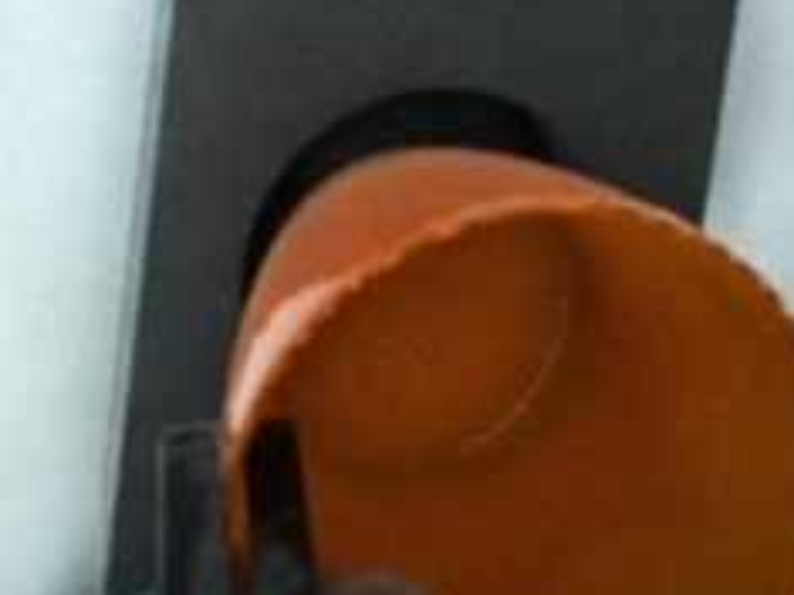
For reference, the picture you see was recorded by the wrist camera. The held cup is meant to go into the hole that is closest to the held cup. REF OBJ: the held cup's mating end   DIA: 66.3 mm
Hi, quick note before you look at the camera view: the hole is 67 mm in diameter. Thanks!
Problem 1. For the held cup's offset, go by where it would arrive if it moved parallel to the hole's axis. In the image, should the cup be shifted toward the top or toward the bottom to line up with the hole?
Toward the top
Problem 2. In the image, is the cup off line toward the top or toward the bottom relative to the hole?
Toward the bottom
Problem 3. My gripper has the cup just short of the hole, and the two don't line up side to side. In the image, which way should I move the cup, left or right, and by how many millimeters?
Right, 5 mm
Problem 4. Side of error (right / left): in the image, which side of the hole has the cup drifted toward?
Left
